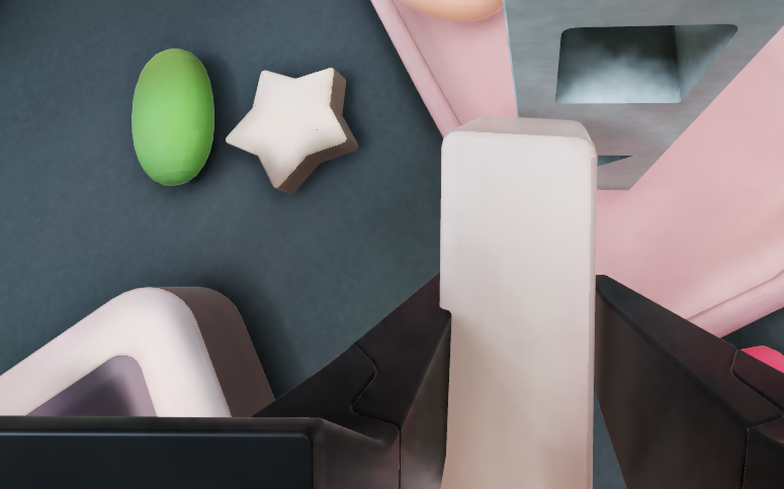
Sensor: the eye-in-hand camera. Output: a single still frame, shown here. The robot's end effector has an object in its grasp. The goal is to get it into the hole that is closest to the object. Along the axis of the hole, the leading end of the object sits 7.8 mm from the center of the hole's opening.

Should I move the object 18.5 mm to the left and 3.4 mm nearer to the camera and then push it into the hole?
No. That move goes the wrong way. Swing the object's rear end 3 deg to the right and 22 deg nearer to the camera, pivoting on its leading end. Turn it 2 deg clockwise, as seen from its rear end. Move the object 18.5 mm to the right and 3.4 mm nearer to the camera. Then push it straight in.

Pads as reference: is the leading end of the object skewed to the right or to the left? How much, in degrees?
0 deg

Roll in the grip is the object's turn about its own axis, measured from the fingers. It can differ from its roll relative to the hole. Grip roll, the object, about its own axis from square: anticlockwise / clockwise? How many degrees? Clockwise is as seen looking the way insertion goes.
anticlockwise, 10 deg

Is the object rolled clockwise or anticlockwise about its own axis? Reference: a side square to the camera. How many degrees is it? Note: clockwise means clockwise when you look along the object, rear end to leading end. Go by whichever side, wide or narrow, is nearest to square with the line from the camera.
anticlockwise, 4 deg

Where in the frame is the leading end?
[524, 122]

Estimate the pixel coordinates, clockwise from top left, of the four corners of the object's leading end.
[440, 129], [475, 113], [584, 117], [593, 135]

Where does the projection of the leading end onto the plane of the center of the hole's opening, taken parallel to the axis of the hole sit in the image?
[524, 81]

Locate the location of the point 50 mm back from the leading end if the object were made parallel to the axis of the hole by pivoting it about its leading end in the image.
[520, 454]
